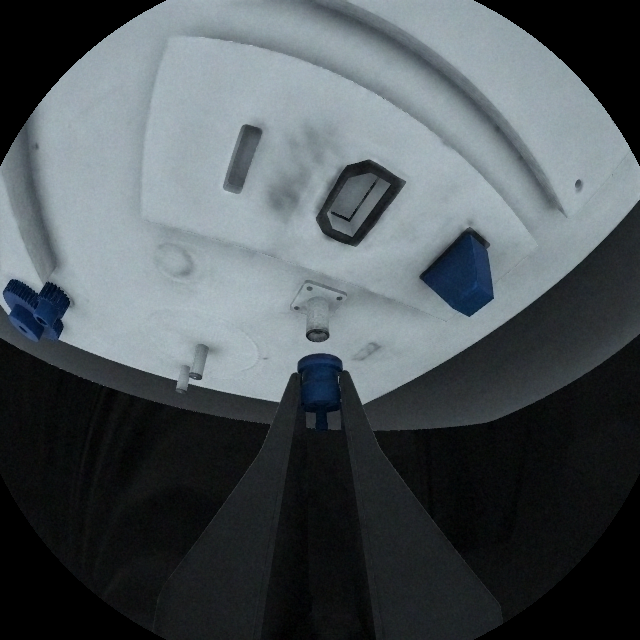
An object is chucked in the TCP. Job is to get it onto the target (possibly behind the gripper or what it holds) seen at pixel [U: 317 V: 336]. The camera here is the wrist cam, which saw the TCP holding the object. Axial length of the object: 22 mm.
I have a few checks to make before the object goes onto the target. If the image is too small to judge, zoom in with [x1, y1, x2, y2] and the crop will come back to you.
[240, 310, 390, 460]
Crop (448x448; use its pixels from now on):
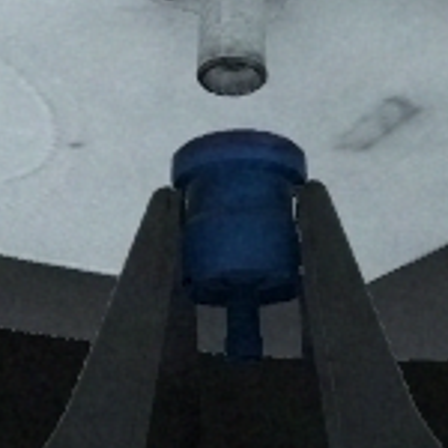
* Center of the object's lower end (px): (238, 158)
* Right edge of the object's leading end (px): (305, 157)
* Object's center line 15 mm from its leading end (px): (242, 293)
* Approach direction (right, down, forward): [-0.01, -0.81, 0.59]
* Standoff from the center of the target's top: 11.1 mm
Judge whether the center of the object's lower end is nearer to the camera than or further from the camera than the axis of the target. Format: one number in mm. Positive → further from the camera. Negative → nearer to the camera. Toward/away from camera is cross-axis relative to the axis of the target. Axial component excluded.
-1.7
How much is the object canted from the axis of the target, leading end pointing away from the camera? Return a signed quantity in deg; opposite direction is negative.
0
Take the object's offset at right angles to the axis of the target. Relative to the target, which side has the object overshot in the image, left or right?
Right
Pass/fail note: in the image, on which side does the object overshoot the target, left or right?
Right
